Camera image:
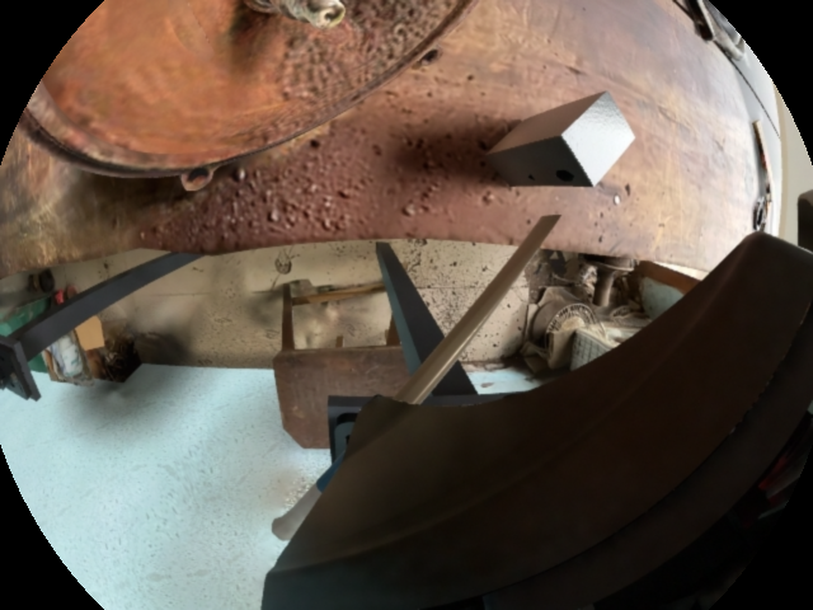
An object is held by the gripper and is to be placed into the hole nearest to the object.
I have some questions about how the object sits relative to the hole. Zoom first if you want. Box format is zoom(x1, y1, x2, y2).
zoom(480, 130, 650, 300)
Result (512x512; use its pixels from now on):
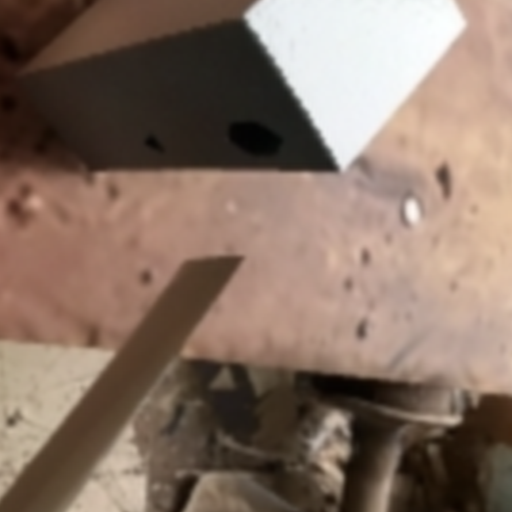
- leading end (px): x=214, y=258
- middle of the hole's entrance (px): x=253, y=138
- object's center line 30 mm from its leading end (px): x=105, y=410
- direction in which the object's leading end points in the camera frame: [0.64, -0.77, 0.06]
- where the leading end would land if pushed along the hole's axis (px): x=286, y=180
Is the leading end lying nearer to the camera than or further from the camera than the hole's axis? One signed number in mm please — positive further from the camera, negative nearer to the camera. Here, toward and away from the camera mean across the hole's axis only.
+2
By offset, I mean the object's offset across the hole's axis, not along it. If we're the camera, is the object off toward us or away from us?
away from us
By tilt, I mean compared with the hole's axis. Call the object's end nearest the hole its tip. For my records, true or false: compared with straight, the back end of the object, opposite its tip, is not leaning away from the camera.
True
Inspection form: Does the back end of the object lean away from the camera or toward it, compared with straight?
The back end leans 11° toward the camera.
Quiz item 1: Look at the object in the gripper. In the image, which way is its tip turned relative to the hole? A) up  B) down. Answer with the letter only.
A
